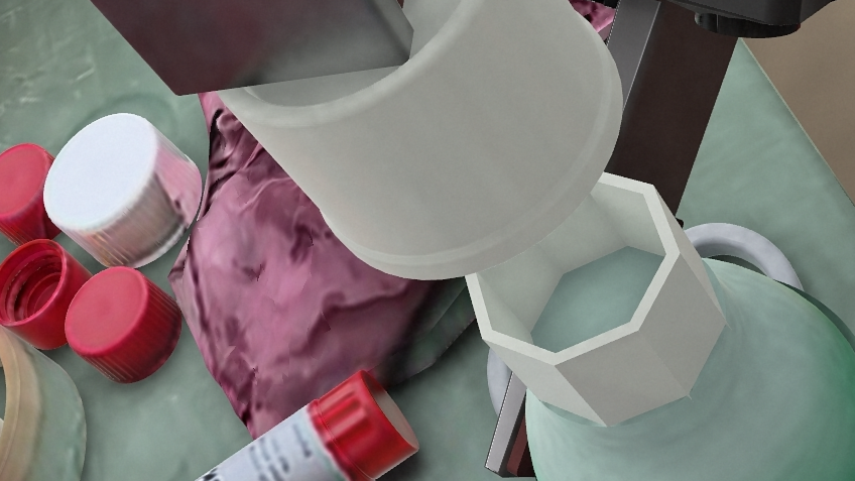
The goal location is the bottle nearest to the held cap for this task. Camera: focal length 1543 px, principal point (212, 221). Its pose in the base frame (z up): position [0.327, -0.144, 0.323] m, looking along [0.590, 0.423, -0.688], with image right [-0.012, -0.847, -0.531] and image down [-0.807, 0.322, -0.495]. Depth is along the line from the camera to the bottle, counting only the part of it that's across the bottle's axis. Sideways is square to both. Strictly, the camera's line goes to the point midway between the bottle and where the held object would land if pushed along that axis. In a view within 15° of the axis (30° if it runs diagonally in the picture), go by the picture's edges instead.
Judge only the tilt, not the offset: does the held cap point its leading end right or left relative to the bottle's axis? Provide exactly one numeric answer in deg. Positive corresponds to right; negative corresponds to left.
0

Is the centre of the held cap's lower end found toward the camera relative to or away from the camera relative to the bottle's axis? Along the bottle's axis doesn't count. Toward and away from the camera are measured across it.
Toward

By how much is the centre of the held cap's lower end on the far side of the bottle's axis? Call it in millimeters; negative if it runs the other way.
-5.9

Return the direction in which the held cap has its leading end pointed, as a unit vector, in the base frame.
[-0.02, -0.01, -1.00]

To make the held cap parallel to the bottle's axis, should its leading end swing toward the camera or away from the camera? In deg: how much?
Away, 1°

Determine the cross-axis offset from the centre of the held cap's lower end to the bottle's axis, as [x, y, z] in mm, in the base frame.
[5.5, 2.0, 0.0]

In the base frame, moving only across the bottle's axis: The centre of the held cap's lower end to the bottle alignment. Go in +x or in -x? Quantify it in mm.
+x, 5.5 mm
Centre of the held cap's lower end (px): (472, 146)
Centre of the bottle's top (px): (566, 262)
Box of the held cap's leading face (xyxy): [332, 16, 627, 286]
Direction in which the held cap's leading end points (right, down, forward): [0.54, 0.51, 0.67]
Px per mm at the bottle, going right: 8.9
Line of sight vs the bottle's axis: 37°
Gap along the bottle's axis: 31.8 mm
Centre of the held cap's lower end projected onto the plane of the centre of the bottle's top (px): (591, 297)
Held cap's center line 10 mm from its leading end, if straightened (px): (427, 89)
